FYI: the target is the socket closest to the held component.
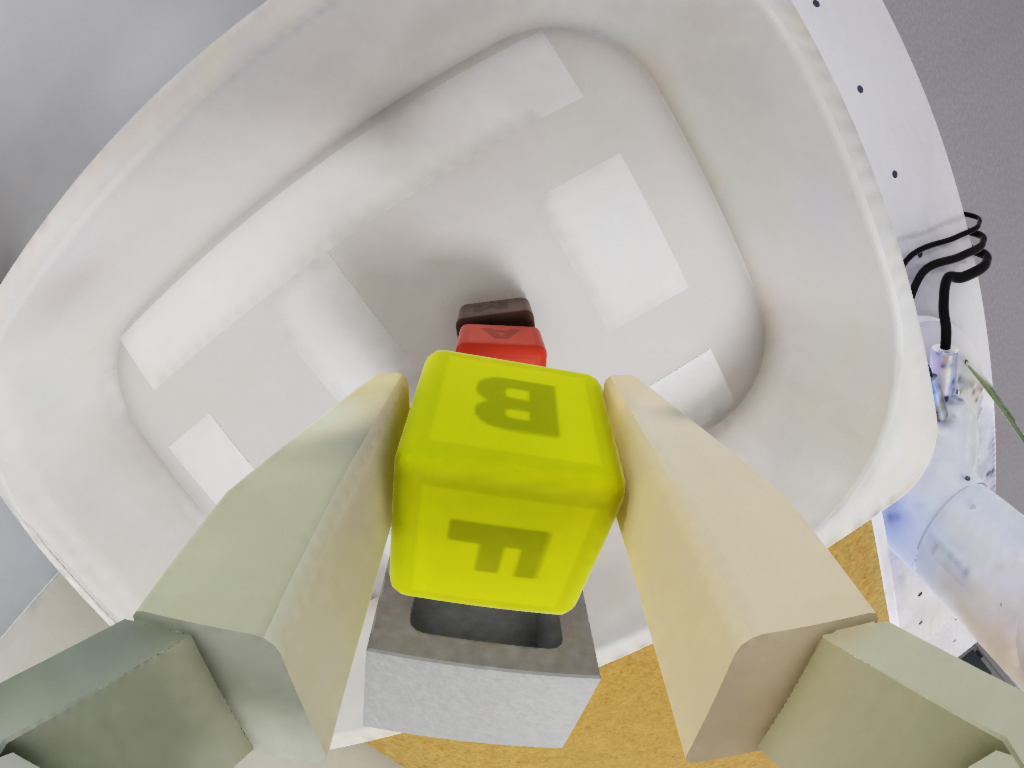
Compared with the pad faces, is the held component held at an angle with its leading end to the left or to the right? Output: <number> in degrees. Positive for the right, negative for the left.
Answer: -9
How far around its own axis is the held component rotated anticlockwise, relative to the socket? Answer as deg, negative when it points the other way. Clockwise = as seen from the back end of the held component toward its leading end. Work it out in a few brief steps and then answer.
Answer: Across its leading end, its midline runs from (404, 531) to (564, 554)
Matched to the socket, that would run from (404, 532) to (564, 553)
So it's rolled about 1° clockwise
Final answer: -1
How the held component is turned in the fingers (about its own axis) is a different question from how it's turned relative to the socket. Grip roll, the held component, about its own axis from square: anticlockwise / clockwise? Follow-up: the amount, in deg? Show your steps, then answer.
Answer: Across its leading end, its midline runs from (404, 531) to (564, 554)
Square in the fingers, that would run from (404, 533) to (564, 552)
So it's rolled about 1° clockwise
Final answer: clockwise, 1 degree
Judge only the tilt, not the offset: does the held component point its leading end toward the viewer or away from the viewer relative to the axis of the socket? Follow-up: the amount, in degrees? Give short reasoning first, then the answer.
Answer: If it were straight, the held component would be seen about 53° from end-on
It's seen about 42° from end-on
Its back end leans 53 - 42 = 11° toward the viewer, so its leading end points away from the viewer
Final answer: away, 11 degrees
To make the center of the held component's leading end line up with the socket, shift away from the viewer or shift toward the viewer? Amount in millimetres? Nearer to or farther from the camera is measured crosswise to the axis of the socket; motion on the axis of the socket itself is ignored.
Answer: away, 17.3 mm
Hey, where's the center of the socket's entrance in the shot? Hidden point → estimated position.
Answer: (487, 589)
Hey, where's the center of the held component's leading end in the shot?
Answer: (485, 544)
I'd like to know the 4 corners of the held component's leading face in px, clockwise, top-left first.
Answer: (417, 478), (560, 500), (569, 619), (390, 596)
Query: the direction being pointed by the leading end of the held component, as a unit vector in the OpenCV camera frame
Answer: [-0.18, 0.84, 0.51]
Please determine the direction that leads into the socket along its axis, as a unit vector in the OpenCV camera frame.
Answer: [-0.21, 0.92, 0.34]
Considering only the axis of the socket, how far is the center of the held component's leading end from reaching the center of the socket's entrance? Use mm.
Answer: 27.7 mm
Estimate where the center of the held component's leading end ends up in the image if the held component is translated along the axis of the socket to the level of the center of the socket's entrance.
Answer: (463, 633)
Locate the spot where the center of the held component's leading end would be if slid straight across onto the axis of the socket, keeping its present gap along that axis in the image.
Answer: (509, 503)
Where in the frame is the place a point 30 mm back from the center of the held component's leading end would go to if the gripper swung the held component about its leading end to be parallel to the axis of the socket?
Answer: (517, 411)
